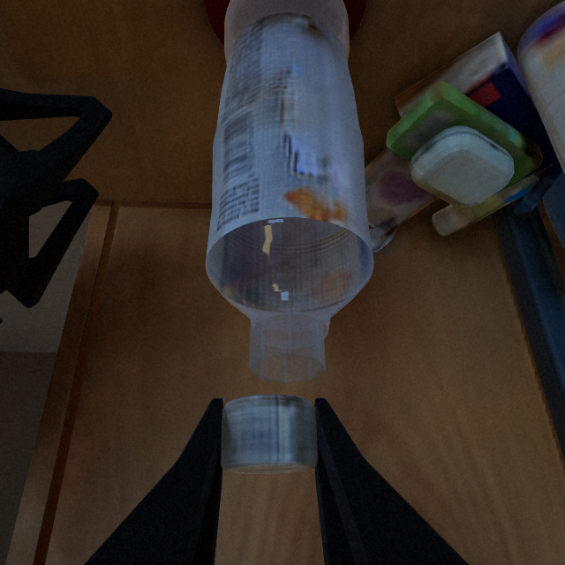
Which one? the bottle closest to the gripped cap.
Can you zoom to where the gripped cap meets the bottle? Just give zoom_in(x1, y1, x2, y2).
zoom_in(160, 280, 360, 480)
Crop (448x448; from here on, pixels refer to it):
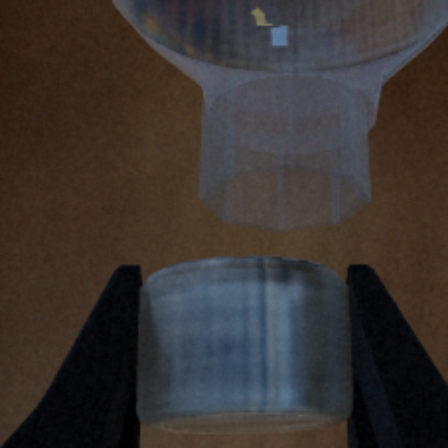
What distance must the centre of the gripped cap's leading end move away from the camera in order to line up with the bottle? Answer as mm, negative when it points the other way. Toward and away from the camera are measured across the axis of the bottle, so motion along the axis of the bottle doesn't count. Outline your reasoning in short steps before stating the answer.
Leading end at (243, 277), bottle at (285, 200)
Gap along the axis ≈ 9.6 mm
Pushed straight on, it lands at (244, 212)
Its miss has a component of 12.3 px further from the camera
Scale that way ≈ 2.8 px/mm
Offset = 12.3 / 2.8 = 4.4 mm
So: -4.4
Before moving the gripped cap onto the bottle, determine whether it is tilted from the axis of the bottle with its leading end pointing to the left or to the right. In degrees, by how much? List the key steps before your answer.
Leading end at (243, 277)
10 mm back along its center line: (244, 351)
If it were straight, that would be at (242, 349)
The difference has a component of 1.8 px to the right
At about 7.41 px/mm, that's 1.8 / 7.41 = 0.2 mm
Its back end leans asin(0.2 / 10) = 1° that way, so its leading end points to the left
So: 1° left
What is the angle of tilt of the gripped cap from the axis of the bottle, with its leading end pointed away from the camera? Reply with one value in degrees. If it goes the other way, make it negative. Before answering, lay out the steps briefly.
Leading end at (243, 277)
10 mm back along its center line: (244, 351)
If it were straight, that would be at (242, 349)
The difference has a component of 2.7 px further from the camera
At about 2.18 px/mm, that's 2.7 / 2.18 = 1.2 mm
Its back end leans asin(1.2 / 10) = 7° that way, so its leading end points nearer to the camera
So: -7
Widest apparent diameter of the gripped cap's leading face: 195 px
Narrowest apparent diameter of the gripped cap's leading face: 44 px
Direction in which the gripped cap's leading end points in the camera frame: [-0.02, -0.90, 0.44]
